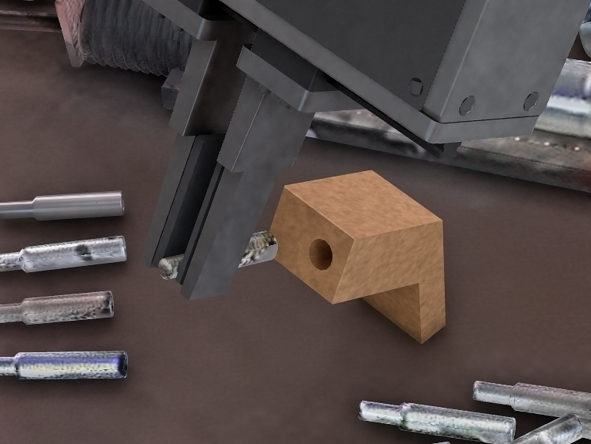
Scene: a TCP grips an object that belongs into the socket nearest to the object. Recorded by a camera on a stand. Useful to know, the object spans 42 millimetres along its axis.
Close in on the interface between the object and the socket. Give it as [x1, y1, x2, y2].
[220, 180, 340, 300]
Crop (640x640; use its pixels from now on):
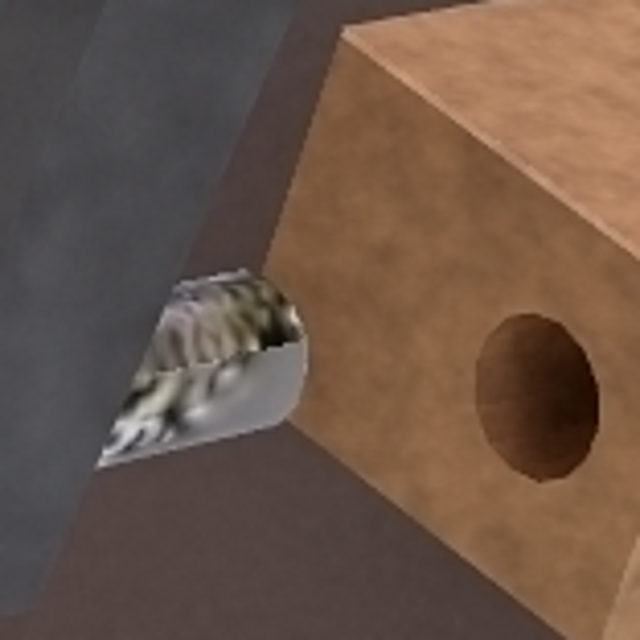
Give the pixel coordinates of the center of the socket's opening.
(536, 397)
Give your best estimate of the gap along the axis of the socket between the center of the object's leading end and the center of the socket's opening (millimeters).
21.6 mm
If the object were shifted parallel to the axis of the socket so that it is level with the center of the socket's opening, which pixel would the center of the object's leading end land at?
(516, 293)
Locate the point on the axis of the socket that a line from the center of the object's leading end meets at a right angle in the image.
(276, 455)
